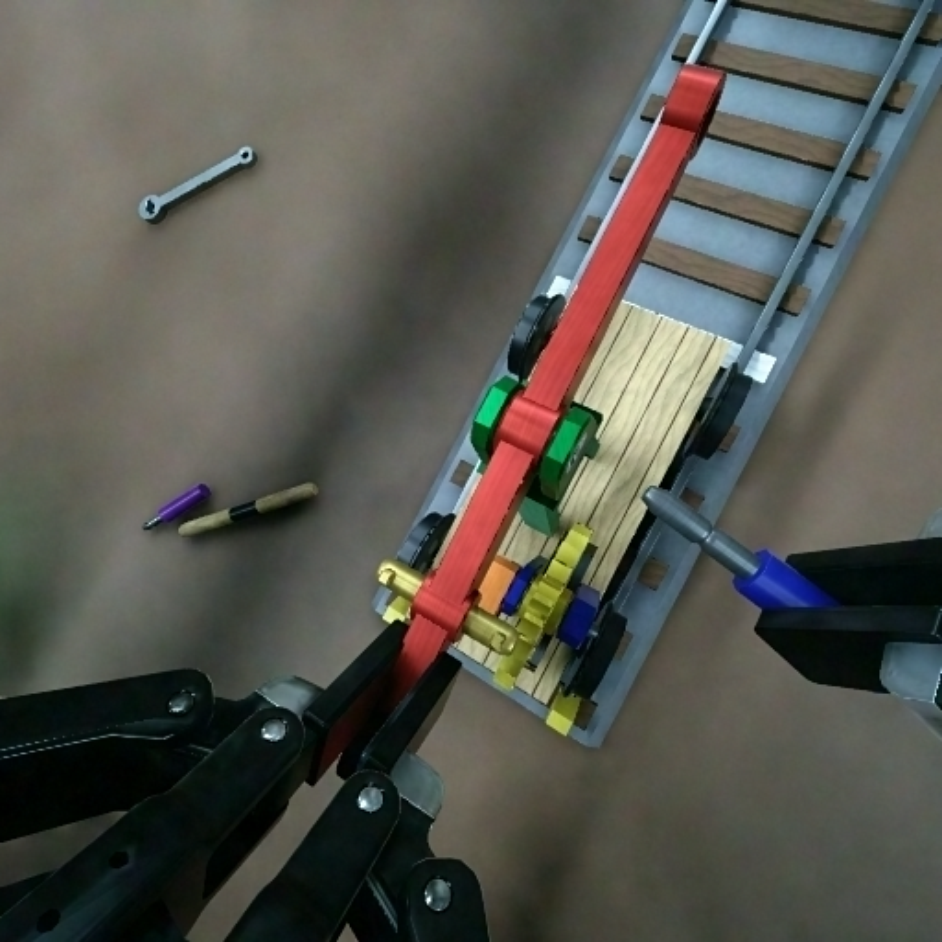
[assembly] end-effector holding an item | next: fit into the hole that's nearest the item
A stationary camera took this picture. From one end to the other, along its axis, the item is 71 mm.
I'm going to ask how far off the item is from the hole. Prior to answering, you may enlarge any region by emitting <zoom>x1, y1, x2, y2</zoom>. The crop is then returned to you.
<zoom>470, 330, 790, 650</zoom>
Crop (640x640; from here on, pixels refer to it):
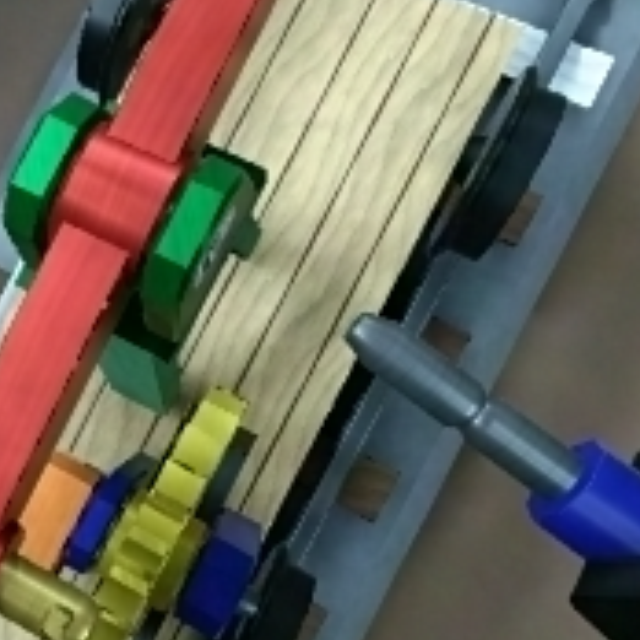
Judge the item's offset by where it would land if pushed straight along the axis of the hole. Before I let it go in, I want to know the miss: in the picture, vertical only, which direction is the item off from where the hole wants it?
Down
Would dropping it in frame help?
No
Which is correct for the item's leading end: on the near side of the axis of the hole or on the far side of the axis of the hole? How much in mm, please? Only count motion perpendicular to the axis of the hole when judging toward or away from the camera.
Can't tell exactly from this view: probably between 9.0 mm to the near side and 11.0 mm to the far side. A closer look or another angle would help.
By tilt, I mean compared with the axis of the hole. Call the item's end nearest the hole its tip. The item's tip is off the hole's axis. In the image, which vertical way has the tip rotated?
Up
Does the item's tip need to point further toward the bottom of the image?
Yes
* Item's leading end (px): (354, 324)
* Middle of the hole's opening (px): (213, 247)
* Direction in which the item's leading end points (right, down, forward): [-0.79, -0.61, 0.10]
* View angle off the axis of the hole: 84°
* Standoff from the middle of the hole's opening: 20.2 mm
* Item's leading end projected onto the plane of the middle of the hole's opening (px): (210, 256)
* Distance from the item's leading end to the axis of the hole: 1.9 mm
